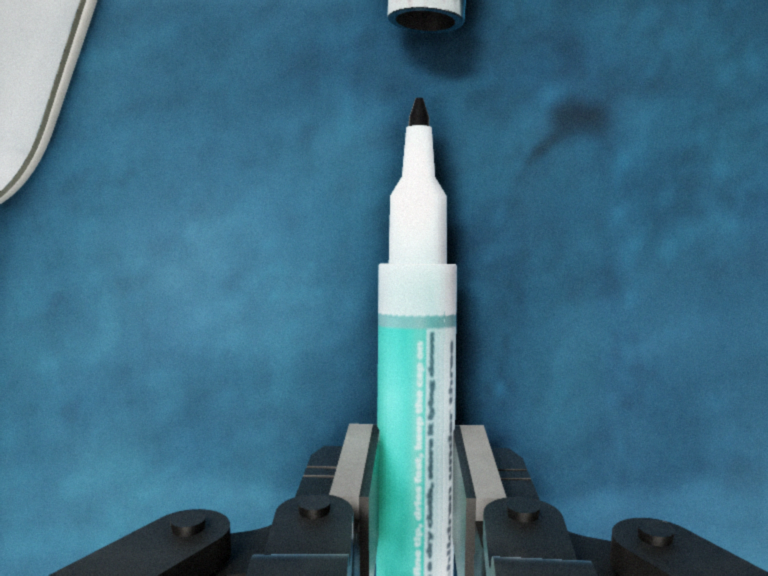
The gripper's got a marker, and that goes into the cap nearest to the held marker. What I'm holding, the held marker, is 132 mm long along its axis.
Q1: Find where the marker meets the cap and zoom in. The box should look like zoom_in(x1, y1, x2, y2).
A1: zoom_in(250, 0, 570, 320)
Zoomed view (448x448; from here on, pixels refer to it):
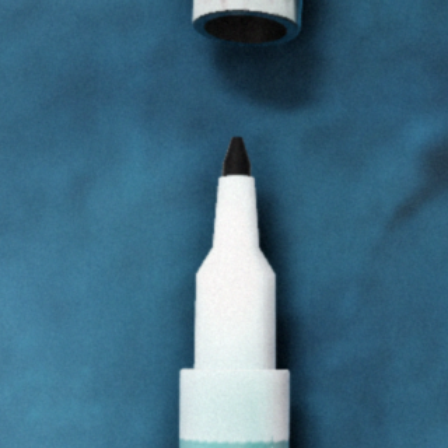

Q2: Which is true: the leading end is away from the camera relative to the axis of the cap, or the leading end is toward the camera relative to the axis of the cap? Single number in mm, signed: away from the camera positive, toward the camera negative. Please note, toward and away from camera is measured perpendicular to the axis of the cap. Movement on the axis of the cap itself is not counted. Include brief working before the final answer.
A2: Leading end at [237, 137], cap at [245, 29]
Gap along the axis ≈ 16.4 mm
Pushed straight in, it lands at [245, 24]
Its miss has a component of 4.5 px toward the camera
Scale that way ≈ 2.27 px/mm
Offset = 4.5 / 2.27 = 2.0 mm
Final answer: -2.0

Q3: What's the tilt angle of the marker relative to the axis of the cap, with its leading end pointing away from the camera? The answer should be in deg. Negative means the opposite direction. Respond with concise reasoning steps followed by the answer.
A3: If it were straight, the marker would be seen about 77° from end-on
It's seen about 77° from end-on
Its rear end leans 77 - 77 = 0°
Final answer: 0
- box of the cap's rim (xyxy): [203, 14, 287, 43]
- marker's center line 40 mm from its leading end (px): [234, 410]
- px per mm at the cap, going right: 6.8
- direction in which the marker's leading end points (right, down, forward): [0.01, -1.00, -0.03]
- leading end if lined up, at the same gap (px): [237, 140]
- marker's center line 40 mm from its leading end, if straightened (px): [217, 409]
